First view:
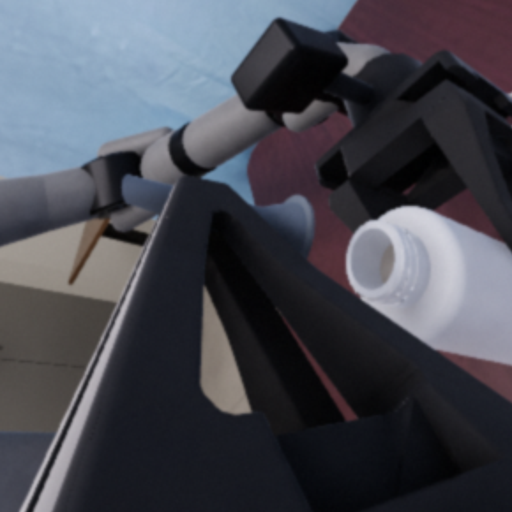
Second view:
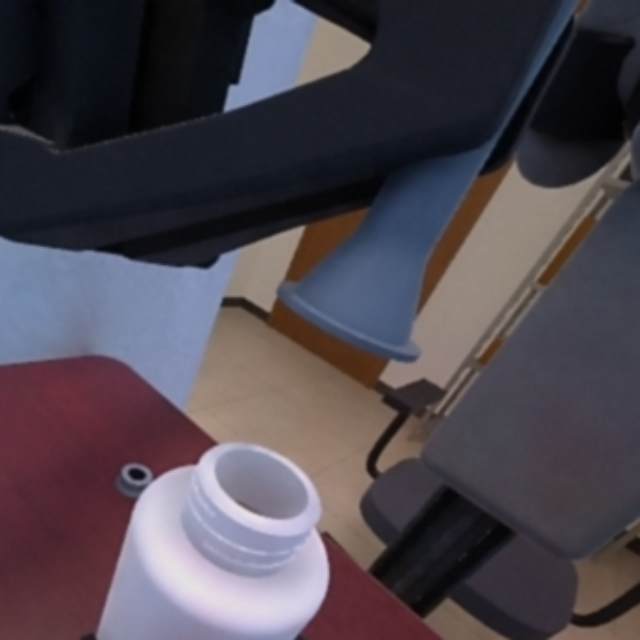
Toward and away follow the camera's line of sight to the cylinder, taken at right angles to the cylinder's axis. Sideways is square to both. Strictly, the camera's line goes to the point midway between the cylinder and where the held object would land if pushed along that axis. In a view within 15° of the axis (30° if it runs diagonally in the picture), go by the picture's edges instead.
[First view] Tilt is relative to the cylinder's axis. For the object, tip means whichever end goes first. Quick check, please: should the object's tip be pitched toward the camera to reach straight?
No
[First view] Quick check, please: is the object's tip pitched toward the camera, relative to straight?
Yes
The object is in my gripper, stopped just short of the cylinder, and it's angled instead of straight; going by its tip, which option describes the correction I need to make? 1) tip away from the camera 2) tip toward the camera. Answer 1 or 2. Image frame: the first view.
1
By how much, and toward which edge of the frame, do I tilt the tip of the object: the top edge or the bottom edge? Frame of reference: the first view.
2° toward the bottom edge
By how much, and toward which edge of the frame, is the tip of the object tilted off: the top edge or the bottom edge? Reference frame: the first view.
2° toward the top edge
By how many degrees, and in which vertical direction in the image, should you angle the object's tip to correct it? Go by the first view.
2° down
